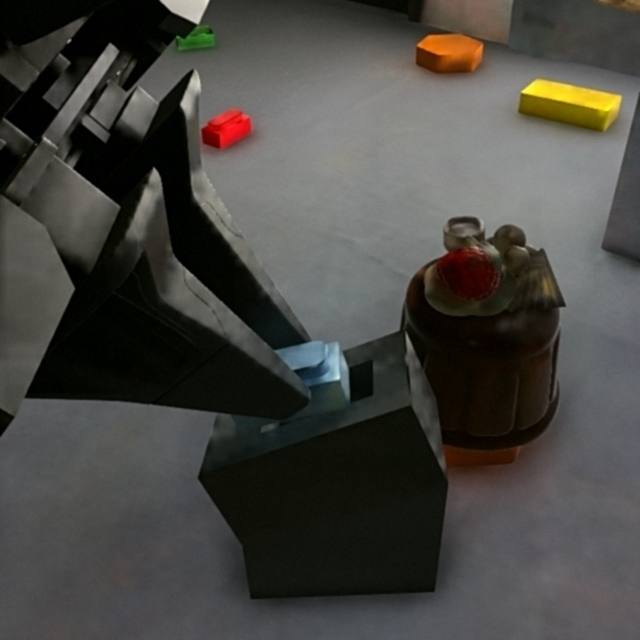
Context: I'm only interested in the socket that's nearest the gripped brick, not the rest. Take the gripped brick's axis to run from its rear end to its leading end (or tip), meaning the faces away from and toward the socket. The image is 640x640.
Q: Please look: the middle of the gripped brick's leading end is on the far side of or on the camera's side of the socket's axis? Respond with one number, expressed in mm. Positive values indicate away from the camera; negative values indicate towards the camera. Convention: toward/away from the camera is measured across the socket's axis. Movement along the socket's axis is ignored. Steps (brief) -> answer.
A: Leading end at (294, 399), socket at (317, 395)
Gap along the axis ≈ 4.9 mm
Pushed straight in, it lands at (301, 412)
Its miss has a component of 7.1 px towards the camera
Scale that way ≈ 1.78 px/mm
Offset = 7.1 / 1.78 = 4.0 mm
Answer: -4.0

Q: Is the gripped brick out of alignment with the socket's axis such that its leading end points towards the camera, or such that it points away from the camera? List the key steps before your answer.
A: Leading end at (294, 399)
10 mm back along its center line: (282, 372)
If it were straight, that would be at (278, 370)
The difference has a component of 3.2 px towards the camera
At about 1.67 px/mm, that's 3.2 / 1.67 = 1.9 mm
Its rear end leans asin(1.9 / 10) = 11° that way, so its leading end points away from the camera
Answer: Away

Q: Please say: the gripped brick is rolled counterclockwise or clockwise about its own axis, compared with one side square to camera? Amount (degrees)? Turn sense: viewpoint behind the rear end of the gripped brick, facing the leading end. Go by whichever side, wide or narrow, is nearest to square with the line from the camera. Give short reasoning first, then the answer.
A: Across its leading end, its midline runs from (239, 410) to (349, 387)
Square to the camera, that would run from (240, 422) to (346, 376)
So it's rolled about 17° clockwise
Answer: Clockwise, 17°

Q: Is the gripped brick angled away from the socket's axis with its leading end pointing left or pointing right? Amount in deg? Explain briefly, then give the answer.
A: Leading end at (294, 399)
10 mm back along its center line: (282, 372)
If it were straight, that would be at (278, 370)
The difference has a component of 3.2 px right
At about 3.74 px/mm, that's 3.2 / 3.74 = 0.9 mm
Its rear end leans asin(0.9 / 10) = 5° that way, so its leading end points left
Answer: Left, 5°

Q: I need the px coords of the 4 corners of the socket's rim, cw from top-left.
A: (267, 396), (372, 359), (373, 395), (260, 433)

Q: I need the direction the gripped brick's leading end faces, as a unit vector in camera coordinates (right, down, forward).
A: [0.28, 0.77, 0.57]
